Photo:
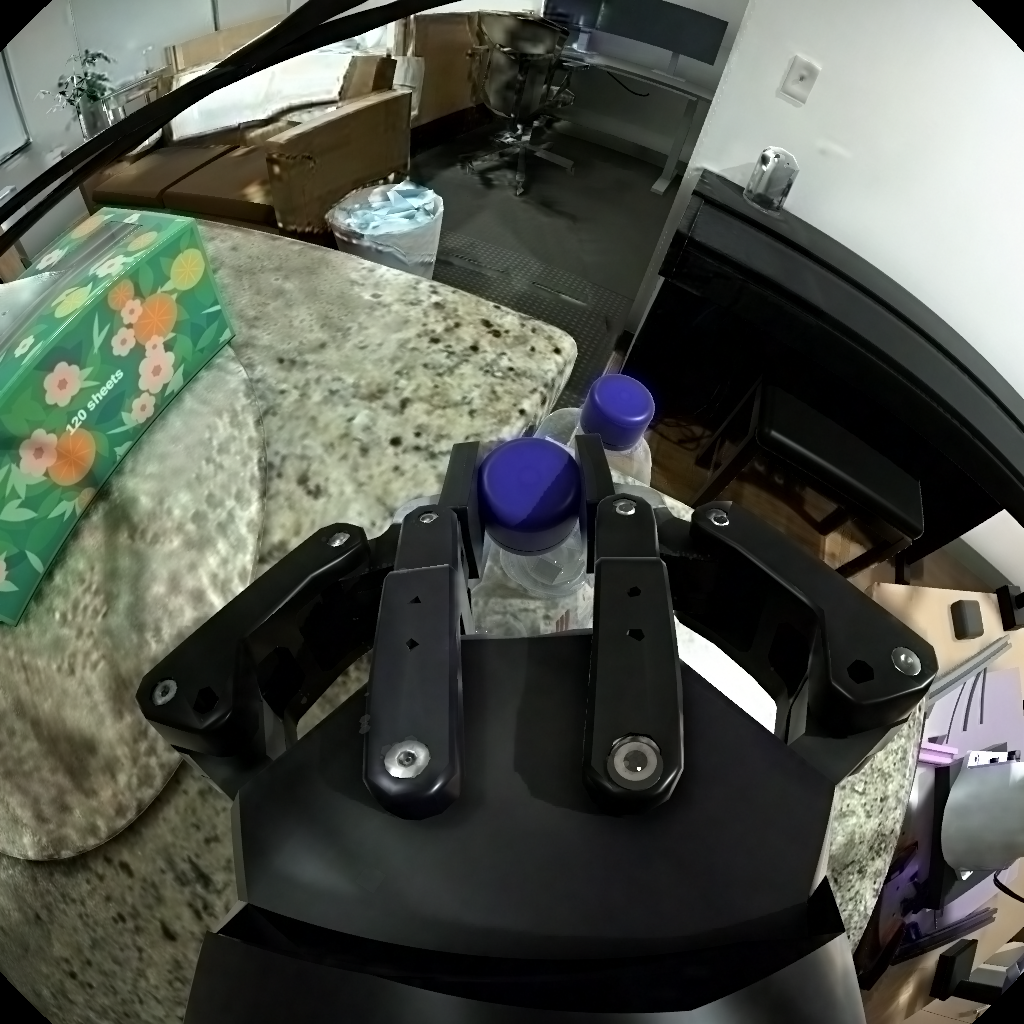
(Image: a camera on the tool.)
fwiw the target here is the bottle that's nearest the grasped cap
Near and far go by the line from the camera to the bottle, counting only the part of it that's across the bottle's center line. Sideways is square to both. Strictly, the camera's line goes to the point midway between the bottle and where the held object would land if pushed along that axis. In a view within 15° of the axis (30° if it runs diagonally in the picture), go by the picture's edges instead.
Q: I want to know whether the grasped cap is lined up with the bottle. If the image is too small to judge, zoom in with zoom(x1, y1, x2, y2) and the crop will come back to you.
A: zoom(420, 370, 690, 640)
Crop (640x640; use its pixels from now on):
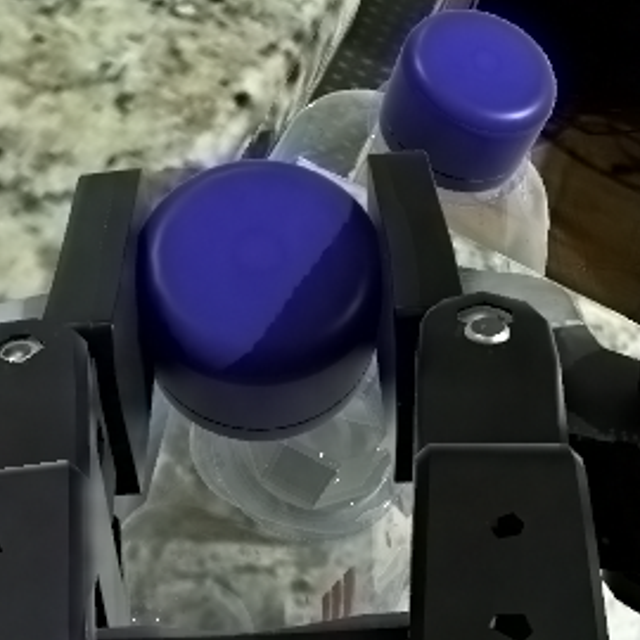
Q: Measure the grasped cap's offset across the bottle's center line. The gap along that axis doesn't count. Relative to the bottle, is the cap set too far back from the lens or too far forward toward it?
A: Too far forward toward the lens, 6 mm.
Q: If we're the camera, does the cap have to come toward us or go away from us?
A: away from us
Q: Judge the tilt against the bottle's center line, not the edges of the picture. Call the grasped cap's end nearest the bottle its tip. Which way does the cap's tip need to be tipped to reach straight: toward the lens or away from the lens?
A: Toward the lens, by 4°.
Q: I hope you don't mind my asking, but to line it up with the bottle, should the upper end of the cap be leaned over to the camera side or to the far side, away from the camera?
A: Far side
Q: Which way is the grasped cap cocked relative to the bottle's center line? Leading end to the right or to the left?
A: Right
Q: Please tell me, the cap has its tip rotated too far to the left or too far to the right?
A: Too far to the right.
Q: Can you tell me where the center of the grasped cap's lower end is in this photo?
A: (259, 335)
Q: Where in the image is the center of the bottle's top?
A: (340, 393)
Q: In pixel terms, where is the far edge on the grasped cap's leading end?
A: (302, 244)
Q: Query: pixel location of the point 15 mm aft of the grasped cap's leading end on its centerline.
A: (258, 277)
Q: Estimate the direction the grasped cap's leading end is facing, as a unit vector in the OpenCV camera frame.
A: [0.04, 0.45, 0.89]
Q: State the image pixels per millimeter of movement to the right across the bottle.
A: 7.0
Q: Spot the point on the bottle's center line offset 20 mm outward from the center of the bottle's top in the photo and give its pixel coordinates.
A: (376, 331)
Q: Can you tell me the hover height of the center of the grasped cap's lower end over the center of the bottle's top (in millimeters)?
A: 18
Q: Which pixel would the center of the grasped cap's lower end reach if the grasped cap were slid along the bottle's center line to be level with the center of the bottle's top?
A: (239, 391)
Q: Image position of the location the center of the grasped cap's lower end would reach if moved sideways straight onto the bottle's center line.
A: (371, 339)
